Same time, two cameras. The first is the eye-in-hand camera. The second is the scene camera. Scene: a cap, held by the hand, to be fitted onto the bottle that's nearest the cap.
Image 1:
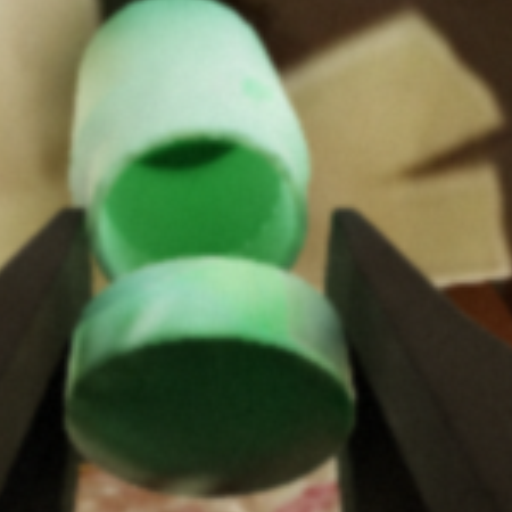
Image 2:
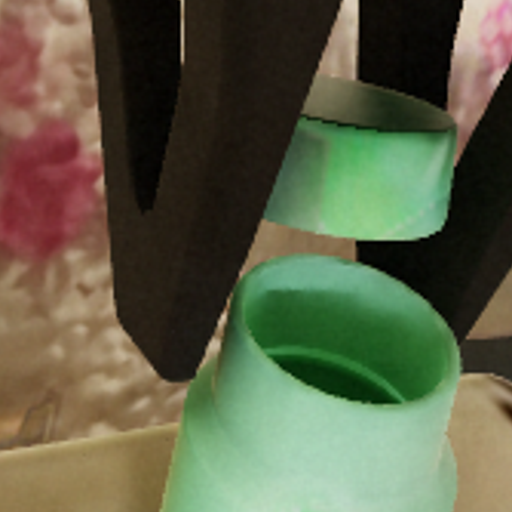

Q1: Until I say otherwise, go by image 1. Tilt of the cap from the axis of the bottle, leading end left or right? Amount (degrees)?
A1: Right, 7 deg
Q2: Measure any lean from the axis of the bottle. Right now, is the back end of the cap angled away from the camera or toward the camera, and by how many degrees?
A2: Away from the camera, 14 degrees
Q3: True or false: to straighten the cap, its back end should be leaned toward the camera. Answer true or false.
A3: true
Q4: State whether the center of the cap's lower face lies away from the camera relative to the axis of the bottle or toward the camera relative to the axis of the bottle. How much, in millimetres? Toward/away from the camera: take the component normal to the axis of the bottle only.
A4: Away, 10 mm
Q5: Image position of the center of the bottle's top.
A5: [199, 229]
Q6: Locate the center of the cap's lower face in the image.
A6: [209, 347]
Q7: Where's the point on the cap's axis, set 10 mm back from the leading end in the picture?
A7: [209, 421]
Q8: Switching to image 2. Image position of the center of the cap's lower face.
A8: [313, 195]
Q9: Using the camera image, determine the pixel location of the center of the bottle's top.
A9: [345, 324]
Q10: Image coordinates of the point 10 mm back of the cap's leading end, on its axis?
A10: [327, 104]
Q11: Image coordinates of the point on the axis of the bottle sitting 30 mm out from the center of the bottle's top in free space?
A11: [407, 57]
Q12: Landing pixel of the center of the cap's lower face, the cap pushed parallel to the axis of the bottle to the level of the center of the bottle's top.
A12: [298, 262]
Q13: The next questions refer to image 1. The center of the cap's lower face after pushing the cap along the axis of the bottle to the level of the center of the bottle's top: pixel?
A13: [202, 306]
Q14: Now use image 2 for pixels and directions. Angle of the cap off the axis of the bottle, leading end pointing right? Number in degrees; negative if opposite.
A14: 5
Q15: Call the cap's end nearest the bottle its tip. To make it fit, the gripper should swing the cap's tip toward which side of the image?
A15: Left
